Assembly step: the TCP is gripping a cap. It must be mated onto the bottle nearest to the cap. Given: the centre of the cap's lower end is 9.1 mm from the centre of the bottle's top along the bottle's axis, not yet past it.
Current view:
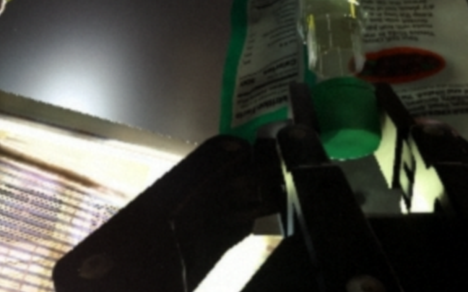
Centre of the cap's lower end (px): [341, 95]
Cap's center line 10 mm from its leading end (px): [344, 119]
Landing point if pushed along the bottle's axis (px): [338, 75]
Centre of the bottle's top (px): [337, 64]
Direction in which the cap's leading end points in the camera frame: [0.02, -0.81, 0.59]

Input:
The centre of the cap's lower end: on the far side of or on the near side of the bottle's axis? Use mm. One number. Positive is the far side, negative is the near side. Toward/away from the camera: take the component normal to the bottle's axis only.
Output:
6.9

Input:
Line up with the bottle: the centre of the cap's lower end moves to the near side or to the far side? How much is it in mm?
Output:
6.9 mm to the near side
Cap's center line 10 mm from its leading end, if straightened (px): [343, 119]
